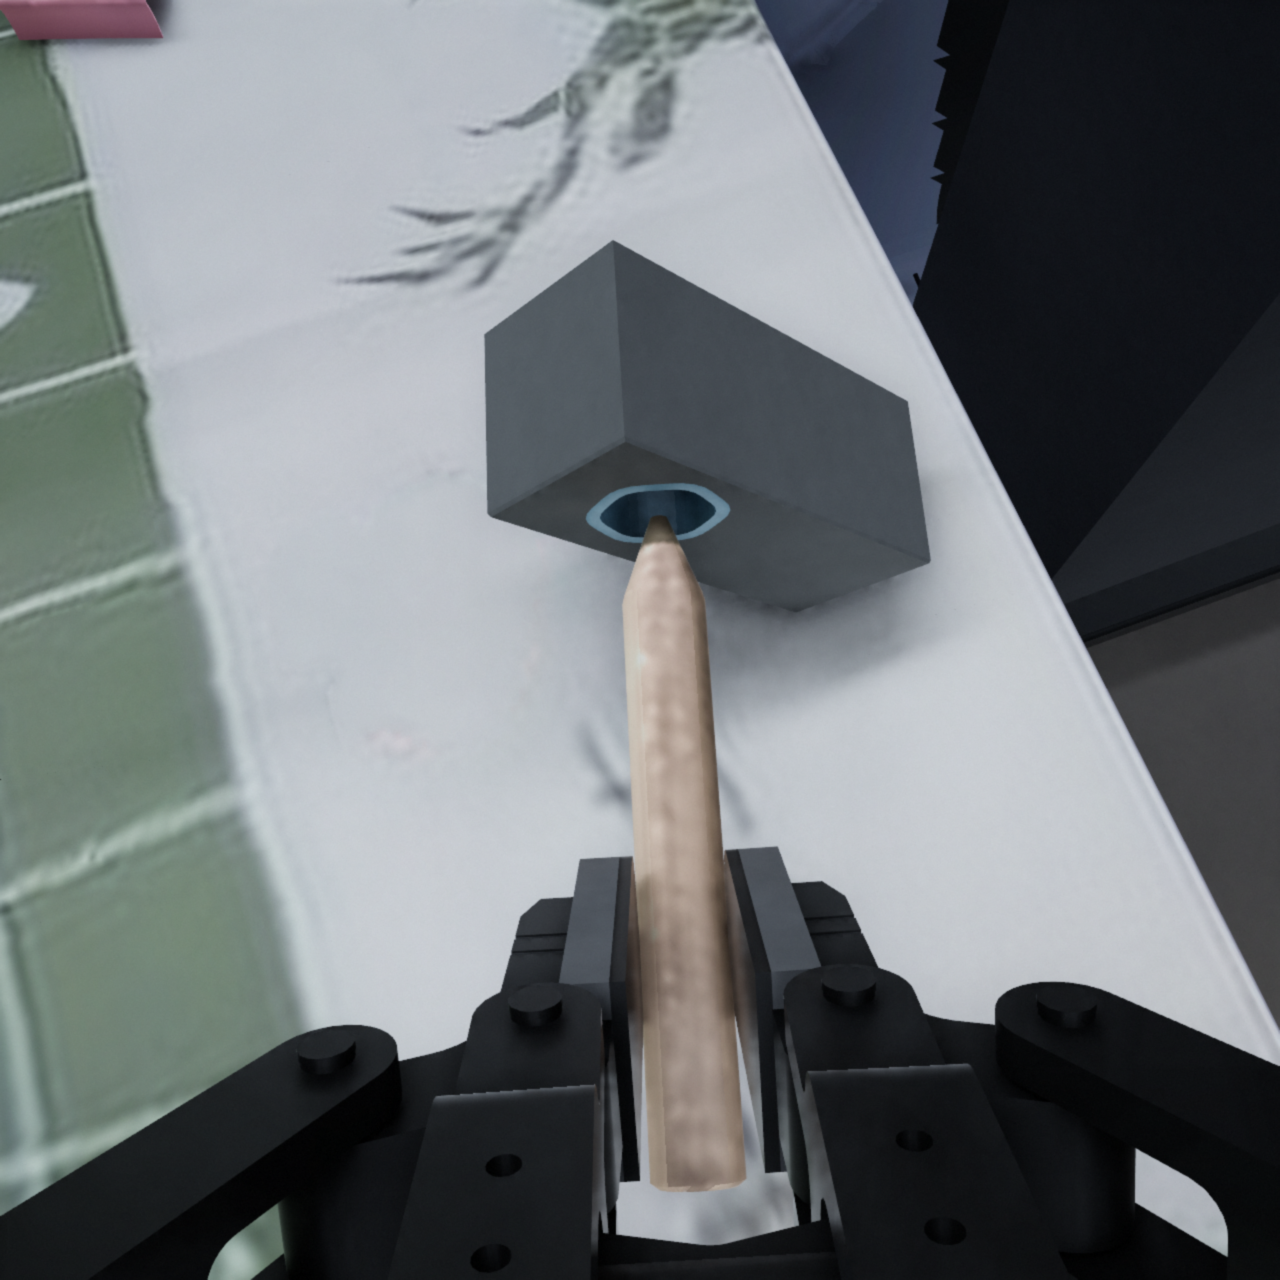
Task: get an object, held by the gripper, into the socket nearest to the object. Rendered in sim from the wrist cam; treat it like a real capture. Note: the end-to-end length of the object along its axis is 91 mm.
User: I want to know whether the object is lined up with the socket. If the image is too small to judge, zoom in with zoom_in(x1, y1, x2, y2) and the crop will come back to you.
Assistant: zoom_in(410, 320, 880, 790)
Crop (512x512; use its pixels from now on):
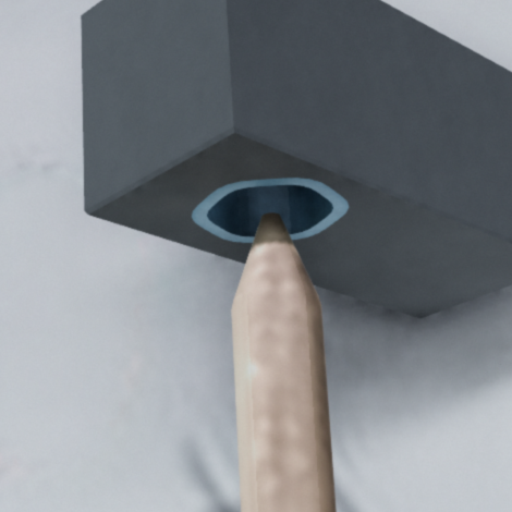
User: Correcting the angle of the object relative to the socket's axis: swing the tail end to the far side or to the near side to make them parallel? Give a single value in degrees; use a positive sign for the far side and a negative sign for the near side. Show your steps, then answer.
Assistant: Leading end at x=270, y=216
30 mm back along its center line: x=283, y=429
If it were straight, that would be at x=285, y=429
The difference has a component of 0.0 px to the far side
At about 2.05 px/mm, that's 0.0 / 2.05 = 0.0 mm
Its tail end leans asin(0.0 / 30) = 0° that way
Answer: 0
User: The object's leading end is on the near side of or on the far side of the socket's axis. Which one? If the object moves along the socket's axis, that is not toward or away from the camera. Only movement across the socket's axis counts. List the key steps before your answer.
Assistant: Leading end at x=270, y=216, socket at x=270, y=212
Gap along the axis ≈ 2.0 mm
Pushed straight in, it lands at x=270, y=203
Its miss has a component of 8.7 px to the near side
Scale that way ≈ 3.08 px/mm
Offset = 8.7 / 3.08 = 2.8 mm
Answer: near side
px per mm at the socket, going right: 7.2
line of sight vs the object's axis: 66°
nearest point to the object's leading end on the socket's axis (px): x=271, y=225
